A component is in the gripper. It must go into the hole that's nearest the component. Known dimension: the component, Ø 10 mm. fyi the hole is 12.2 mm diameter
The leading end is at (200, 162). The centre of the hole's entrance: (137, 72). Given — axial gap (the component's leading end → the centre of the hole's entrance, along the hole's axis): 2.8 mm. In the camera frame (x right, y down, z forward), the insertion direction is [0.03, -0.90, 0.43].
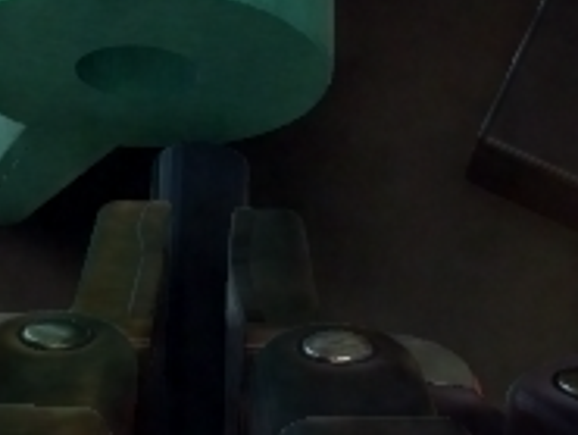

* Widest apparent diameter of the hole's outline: 125 px
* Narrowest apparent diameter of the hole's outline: 52 px
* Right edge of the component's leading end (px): (248, 164)
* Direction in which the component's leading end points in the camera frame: [0.02, -0.85, 0.52]
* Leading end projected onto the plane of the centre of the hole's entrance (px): (201, 137)
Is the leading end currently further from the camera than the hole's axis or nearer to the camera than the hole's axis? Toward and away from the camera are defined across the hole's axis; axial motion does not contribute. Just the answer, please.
Further
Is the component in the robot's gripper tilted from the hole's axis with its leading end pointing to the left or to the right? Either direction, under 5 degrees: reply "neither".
neither
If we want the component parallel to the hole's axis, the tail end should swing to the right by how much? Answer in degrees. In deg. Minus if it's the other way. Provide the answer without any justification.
-1
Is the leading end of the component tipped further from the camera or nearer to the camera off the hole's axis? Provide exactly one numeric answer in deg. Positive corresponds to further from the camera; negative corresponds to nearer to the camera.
+6
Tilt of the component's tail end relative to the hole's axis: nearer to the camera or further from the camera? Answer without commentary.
Nearer
